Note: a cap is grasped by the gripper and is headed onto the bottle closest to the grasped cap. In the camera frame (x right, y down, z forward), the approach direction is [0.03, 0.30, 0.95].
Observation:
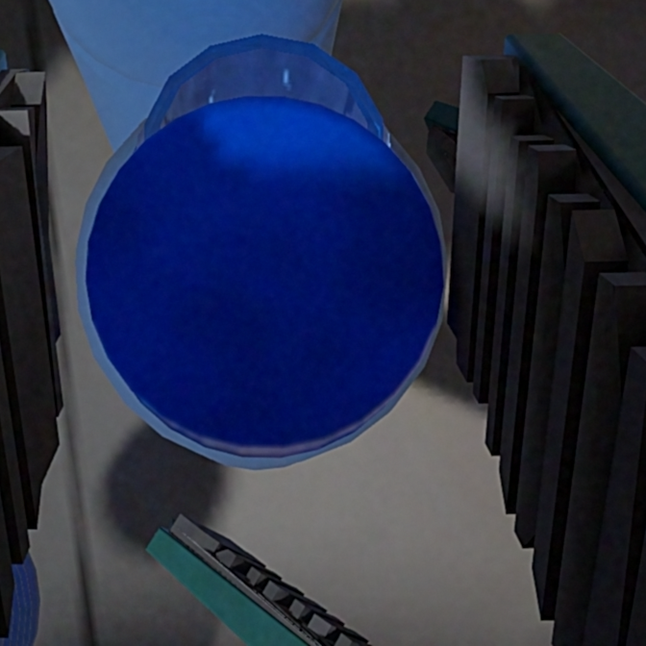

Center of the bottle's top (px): (264, 146)
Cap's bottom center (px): (262, 289)
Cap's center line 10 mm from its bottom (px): (263, 267)
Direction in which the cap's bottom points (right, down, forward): [0.04, 0.31, 0.95]
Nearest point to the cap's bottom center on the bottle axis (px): (264, 129)
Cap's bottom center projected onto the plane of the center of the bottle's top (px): (262, 298)

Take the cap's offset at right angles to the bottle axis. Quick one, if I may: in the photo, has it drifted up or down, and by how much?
Down, 15.2 mm

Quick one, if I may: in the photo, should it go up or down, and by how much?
Up, 15.2 mm

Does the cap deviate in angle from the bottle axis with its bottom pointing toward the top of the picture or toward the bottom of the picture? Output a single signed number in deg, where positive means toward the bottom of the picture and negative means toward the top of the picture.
0

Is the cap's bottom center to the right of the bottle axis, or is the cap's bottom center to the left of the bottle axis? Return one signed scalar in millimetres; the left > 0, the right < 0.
0.4

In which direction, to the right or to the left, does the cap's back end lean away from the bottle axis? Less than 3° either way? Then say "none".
none

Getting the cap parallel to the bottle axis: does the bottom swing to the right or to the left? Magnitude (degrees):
0°
